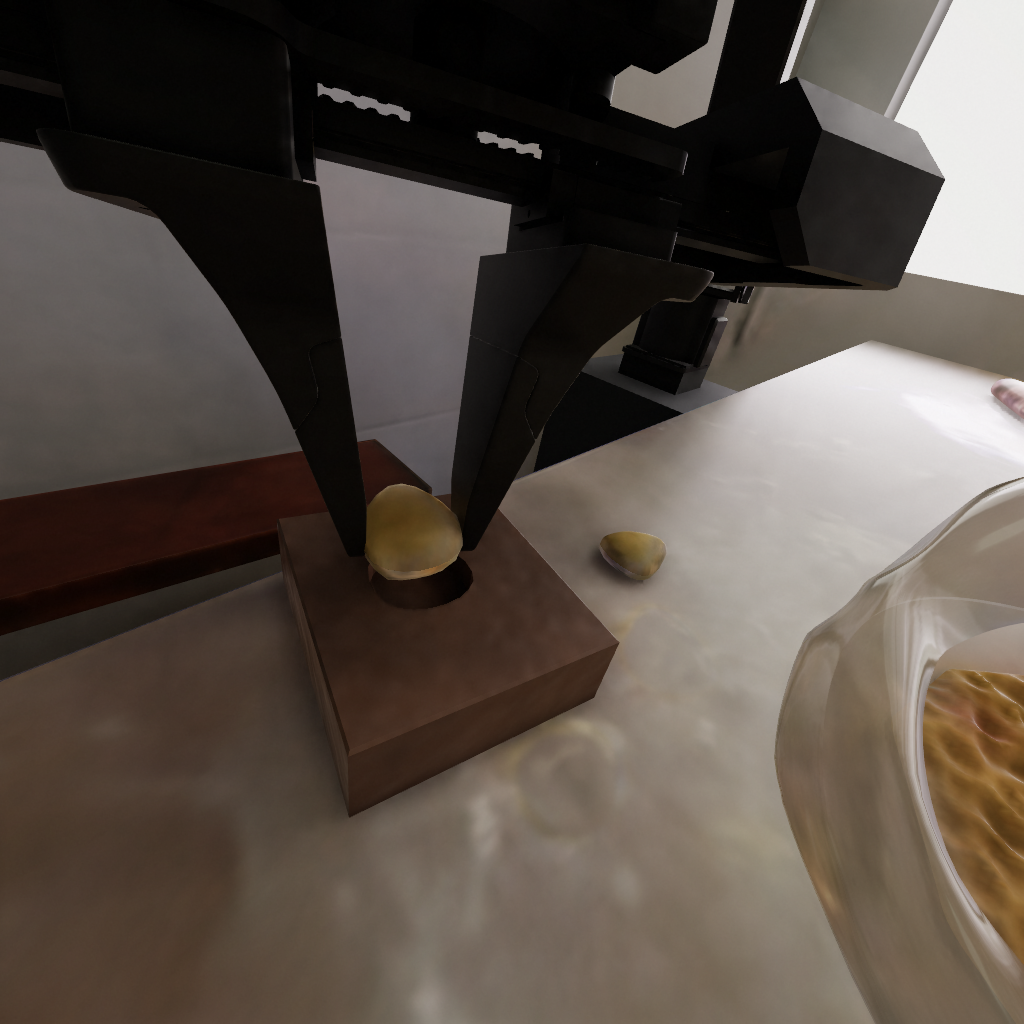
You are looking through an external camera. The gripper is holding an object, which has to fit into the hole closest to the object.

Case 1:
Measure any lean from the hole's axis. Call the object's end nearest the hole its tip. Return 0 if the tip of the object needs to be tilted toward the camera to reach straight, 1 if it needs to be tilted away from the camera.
0
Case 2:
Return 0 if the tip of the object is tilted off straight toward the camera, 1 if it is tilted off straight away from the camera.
1
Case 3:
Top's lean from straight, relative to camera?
7° toward the camera.
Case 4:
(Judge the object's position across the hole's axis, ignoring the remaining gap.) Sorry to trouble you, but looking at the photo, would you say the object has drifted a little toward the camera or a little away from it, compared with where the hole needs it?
away
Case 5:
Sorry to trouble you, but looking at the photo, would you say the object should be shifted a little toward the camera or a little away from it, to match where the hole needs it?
toward
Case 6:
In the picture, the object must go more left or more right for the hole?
More right
